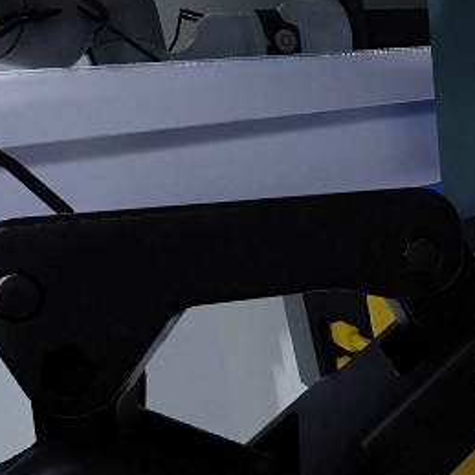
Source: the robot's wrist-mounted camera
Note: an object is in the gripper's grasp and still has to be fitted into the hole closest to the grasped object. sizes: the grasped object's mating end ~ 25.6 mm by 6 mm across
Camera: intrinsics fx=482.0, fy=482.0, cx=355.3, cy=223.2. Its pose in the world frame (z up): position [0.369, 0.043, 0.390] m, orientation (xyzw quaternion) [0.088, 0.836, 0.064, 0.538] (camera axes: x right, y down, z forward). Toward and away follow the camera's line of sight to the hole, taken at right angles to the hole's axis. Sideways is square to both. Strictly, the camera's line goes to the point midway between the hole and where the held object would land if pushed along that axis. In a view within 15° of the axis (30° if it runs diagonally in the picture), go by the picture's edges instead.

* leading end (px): (334, 346)
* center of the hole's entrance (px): (330, 345)
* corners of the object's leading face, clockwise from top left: (328, 323), (332, 321), (341, 369), (336, 371)
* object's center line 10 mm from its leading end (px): (343, 351)
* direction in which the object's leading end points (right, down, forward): [-0.42, 0.03, 0.91]
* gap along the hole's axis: 12 mm
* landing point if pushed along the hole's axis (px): (325, 342)
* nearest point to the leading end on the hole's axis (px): (339, 349)
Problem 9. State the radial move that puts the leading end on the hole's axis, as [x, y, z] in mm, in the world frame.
[0.1, 2.3, -2.0]
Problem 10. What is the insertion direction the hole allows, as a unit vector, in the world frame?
[1.00, -0.02, 0.00]
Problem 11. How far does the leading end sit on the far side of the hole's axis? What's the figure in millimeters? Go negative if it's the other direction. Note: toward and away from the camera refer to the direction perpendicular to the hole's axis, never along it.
-3
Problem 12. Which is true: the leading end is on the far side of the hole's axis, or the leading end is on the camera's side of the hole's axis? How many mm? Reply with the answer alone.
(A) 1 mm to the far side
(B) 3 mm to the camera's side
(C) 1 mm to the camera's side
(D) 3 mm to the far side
B
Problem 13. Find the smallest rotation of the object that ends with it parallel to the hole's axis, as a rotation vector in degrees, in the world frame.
[0, 0, 2]
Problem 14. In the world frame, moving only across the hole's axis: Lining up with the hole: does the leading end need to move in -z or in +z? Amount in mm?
2 mm -z
